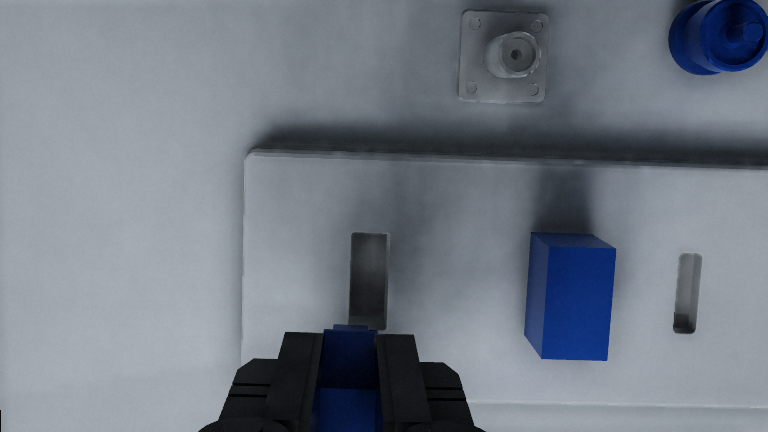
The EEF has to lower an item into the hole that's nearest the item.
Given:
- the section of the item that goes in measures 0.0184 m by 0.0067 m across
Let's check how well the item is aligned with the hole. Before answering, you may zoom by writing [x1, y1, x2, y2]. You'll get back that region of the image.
[220, 72, 580, 432]
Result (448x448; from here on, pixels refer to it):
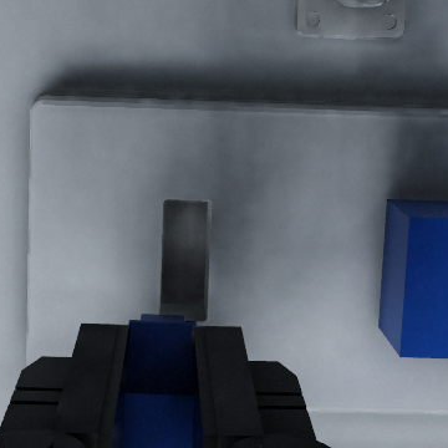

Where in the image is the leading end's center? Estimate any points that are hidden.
(160, 373)

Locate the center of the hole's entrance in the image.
(185, 261)

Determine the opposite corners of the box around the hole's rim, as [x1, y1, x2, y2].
[160, 201, 209, 320]

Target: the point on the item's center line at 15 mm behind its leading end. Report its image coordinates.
(159, 404)

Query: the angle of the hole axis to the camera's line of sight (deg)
12.8

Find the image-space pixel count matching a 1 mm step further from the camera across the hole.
6.2

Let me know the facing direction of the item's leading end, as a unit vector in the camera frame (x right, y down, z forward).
[-0.03, -0.12, 0.99]

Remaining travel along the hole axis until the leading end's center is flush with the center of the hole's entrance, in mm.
Can't tell exactly when looking along the axis: roughly 2 to 21 mm. A look from the side would settle it.

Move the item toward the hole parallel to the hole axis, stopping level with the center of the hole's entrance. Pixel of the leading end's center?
(159, 358)

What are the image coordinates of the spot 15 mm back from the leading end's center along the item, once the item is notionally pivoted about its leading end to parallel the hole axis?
(160, 407)

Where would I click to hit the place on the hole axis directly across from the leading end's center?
(186, 272)

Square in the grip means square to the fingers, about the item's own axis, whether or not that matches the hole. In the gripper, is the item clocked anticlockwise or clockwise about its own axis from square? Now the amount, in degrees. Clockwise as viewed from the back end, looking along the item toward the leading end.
1.1° clockwise

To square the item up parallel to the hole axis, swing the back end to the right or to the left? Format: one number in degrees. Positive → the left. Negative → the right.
-0.9

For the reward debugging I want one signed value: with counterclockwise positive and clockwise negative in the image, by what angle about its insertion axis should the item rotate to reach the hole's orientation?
2.0°

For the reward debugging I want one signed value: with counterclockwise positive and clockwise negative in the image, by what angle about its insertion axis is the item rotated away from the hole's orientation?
-2.0°

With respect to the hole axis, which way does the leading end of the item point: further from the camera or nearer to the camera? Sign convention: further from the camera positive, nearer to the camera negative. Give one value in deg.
1.6

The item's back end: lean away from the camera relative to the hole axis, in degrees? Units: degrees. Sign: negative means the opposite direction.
-1.6

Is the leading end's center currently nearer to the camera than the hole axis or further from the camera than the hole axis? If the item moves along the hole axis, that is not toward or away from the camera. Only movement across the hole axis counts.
further

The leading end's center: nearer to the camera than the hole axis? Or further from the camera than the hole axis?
further
